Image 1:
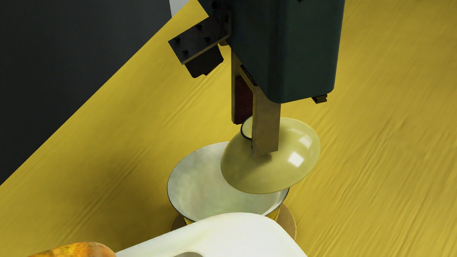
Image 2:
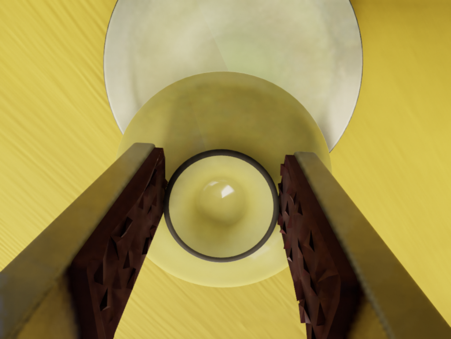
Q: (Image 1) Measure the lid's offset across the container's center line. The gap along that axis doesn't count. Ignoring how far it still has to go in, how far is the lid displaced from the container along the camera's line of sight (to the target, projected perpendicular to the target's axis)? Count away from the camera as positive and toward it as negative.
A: +9 mm

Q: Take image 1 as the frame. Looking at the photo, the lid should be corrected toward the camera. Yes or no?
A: Yes

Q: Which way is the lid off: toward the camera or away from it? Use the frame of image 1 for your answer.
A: Away from the camera, 9 mm.

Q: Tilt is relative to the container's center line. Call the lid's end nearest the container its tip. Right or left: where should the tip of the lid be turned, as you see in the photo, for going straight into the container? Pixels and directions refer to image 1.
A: left

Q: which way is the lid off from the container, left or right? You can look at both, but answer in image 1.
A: right

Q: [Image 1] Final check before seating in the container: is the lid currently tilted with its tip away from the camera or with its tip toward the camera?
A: It is tilted with its tip 3° away from the camera.

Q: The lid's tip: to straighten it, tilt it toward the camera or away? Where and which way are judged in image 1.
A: Toward, by 3°.

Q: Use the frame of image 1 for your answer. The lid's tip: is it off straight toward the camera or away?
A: Away, by 3°.
